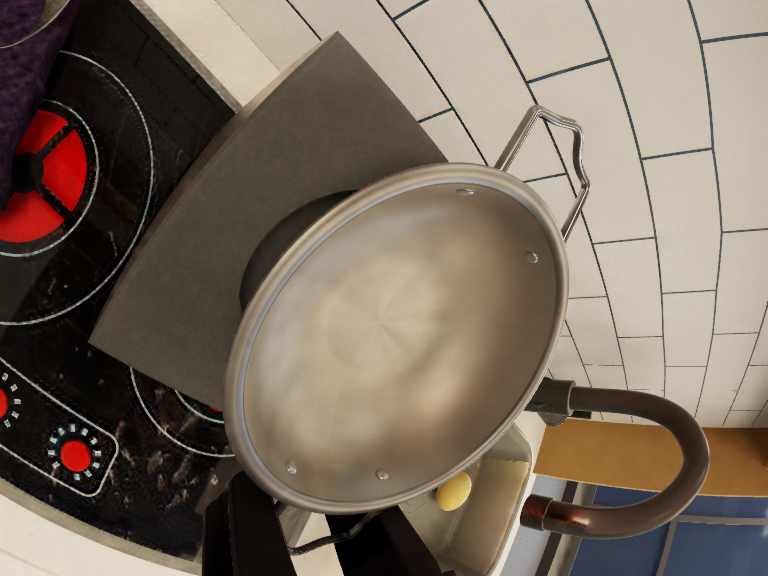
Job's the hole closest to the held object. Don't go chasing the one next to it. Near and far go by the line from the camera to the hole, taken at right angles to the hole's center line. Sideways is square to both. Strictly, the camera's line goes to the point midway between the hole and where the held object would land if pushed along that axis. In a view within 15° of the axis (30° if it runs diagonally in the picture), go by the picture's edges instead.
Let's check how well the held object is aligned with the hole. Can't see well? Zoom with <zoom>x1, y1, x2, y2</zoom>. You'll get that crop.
<zoom>140, 40, 590, 490</zoom>
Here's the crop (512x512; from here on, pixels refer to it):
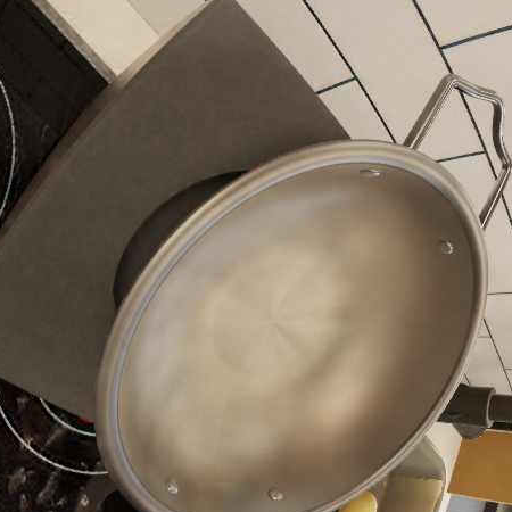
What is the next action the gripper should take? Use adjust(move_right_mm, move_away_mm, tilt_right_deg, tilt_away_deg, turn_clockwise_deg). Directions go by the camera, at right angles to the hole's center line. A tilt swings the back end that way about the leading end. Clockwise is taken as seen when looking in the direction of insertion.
adjust(-3.4, 1.9, -11, 3, 0)
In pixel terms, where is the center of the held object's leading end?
[271, 319]
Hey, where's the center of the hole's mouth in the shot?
[245, 297]
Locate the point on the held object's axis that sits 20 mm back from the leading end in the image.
[312, 358]
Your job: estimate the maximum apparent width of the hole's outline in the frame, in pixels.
258
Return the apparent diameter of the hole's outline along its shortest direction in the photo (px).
210
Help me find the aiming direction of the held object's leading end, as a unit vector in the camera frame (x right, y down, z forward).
[-0.48, -0.38, 0.80]
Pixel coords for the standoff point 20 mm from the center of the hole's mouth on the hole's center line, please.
[267, 339]
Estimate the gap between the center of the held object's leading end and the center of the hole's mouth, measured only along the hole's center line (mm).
16
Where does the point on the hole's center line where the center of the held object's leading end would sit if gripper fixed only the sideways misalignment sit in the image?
[262, 330]
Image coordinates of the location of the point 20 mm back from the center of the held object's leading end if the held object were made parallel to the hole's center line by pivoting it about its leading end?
[299, 370]
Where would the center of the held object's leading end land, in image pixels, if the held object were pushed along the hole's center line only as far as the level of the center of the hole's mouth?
[253, 287]
